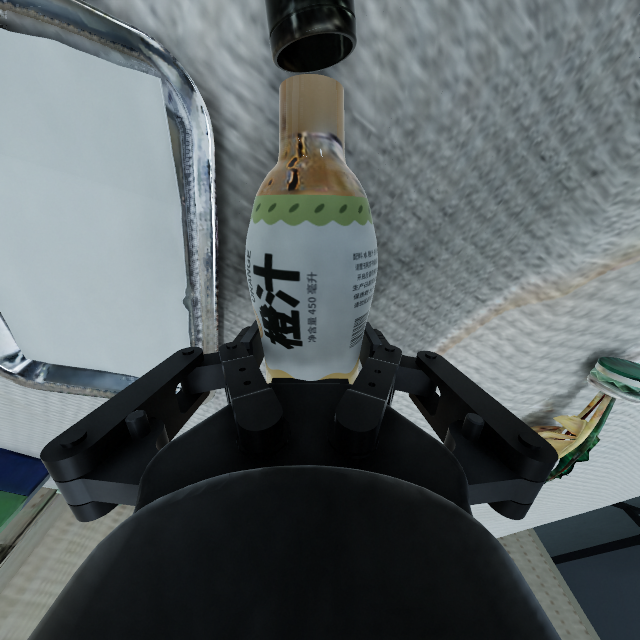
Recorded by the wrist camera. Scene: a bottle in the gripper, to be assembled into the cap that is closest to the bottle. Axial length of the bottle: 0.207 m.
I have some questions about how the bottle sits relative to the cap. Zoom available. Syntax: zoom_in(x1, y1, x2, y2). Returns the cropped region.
zoom_in(120, 10, 460, 350)
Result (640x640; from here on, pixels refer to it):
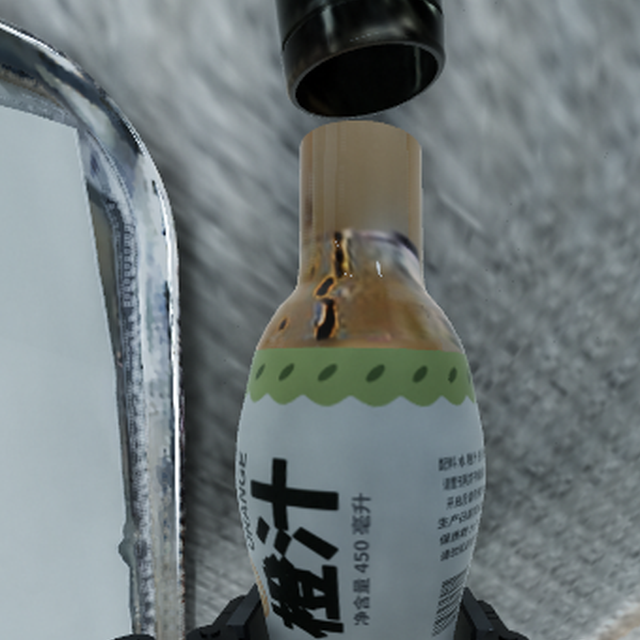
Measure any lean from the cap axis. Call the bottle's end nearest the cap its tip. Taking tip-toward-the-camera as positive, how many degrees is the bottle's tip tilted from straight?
-7 degrees
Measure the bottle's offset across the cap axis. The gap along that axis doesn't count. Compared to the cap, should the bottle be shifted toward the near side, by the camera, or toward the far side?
Toward the near side, 2.4 mm.
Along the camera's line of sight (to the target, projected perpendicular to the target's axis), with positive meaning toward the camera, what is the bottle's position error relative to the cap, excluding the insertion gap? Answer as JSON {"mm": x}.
{"mm": -2.4}
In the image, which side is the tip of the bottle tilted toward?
Right
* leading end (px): [361, 153]
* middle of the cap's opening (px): [366, 85]
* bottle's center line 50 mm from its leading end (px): [361, 404]
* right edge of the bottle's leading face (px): [421, 153]
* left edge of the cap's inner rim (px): [296, 100]
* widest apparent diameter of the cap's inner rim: 147 px
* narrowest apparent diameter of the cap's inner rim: 66 px
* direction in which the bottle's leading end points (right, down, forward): [0.01, -0.90, -0.44]
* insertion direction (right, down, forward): [-0.14, -0.83, -0.54]
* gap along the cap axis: 8.9 mm
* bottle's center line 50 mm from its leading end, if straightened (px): [389, 400]
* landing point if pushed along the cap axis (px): [354, 93]
